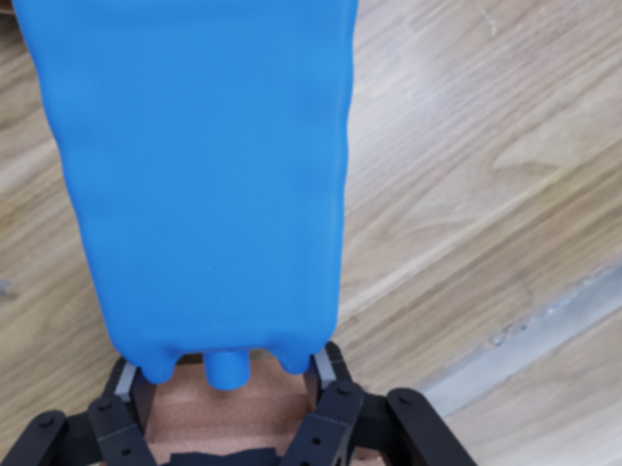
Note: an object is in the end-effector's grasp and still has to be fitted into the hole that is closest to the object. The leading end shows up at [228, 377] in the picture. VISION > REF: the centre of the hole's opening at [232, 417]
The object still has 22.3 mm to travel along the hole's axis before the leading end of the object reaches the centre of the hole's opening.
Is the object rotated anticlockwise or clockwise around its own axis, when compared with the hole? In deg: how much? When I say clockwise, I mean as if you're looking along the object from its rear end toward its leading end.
2° clockwise

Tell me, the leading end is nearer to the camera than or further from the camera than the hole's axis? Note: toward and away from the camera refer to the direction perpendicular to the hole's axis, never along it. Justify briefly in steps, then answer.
Leading end at [228, 377], hole at [232, 417]
Gap along the axis ≈ 22.3 mm
Pushed straight in, it lands at [231, 414]
Its miss has a component of 2.8 px further from the camera
Scale that way ≈ 1.53 px/mm
Offset = 2.8 / 1.53 = 1.8 mm
So: further

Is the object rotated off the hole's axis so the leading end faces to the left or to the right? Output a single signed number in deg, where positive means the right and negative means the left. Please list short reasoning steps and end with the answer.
Leading end at [228, 377]
50 mm back along its center line: [217, 269]
If it were straight, that would be at [219, 270]
The difference has a component of 1.8 px to the left
At about 2.72 px/mm, that's 1.8 / 2.72 = 0.7 mm
Its rear end leans asin(0.7 / 50) = 1° that way, so its leading end points to the right
So: 1

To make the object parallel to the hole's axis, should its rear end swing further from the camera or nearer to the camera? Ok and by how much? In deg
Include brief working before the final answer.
Leading end at [228, 377]
50 mm back along its center line: [217, 269]
If it were straight, that would be at [219, 270]
The difference has a component of 1.0 px further from the camera
At about 1.1 px/mm, that's 1.0 / 1.1 = 0.9 mm
Its rear end leans asin(0.9 / 50) = 1° that way, so its leading end points nearer to the camera
So: 1° nearer

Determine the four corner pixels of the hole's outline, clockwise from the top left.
[149, 404], [313, 392], [326, 431], [141, 444]

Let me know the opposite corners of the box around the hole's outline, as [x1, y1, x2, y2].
[141, 392, 326, 444]

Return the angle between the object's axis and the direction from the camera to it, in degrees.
52
